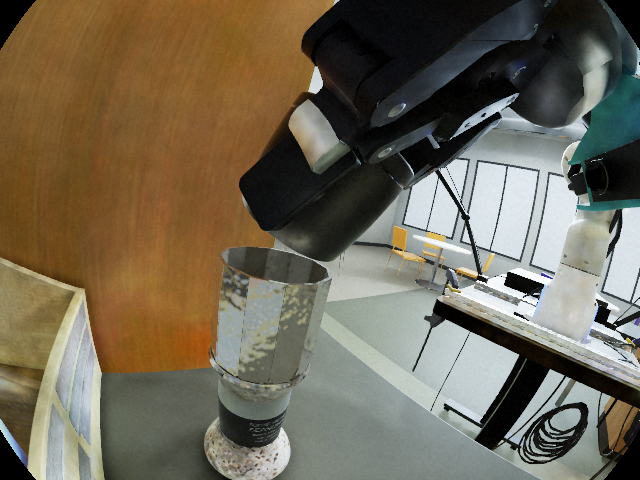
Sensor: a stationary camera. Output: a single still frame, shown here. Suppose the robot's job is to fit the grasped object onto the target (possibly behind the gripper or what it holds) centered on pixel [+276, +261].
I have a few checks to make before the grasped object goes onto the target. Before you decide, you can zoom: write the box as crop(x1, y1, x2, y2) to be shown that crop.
crop(150, 130, 390, 370)
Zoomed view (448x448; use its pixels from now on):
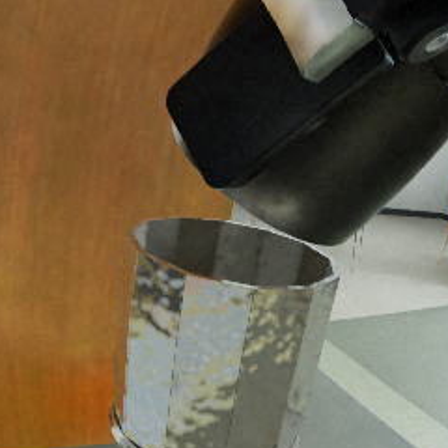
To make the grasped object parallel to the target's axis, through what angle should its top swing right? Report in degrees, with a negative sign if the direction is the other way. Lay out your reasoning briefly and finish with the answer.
Leading end at (262, 175)
10 mm back along its center line: (286, 142)
If it were straight, that would be at (270, 134)
The difference has a component of 16.1 px right
At about 4.23 px/mm, that's 16.1 / 4.23 = 3.8 mm
Its top leans asin(3.8 / 10) = 22° that way, so its leading end points left
Answer: -22
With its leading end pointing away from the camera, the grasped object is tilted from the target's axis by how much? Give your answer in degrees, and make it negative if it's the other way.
12
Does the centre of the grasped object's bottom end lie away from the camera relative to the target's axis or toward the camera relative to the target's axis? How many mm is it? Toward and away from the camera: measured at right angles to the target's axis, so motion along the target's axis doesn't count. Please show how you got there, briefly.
Leading end at (262, 175), target at (235, 246)
Gap along the axis ≈ 16.4 mm
Pushed straight on, it lands at (249, 240)
Its miss has a component of 8.7 px away from the camera
Scale that way ≈ 1.16 px/mm
Offset = 8.7 / 1.16 = 7.5 mm
Answer: away, 7.5 mm
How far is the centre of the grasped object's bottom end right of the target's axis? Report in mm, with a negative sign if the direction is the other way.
3.1
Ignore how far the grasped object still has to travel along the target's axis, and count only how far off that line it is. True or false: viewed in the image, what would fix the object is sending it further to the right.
False
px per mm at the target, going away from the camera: 1.2
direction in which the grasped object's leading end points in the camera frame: [-0.58, 0.76, 0.29]
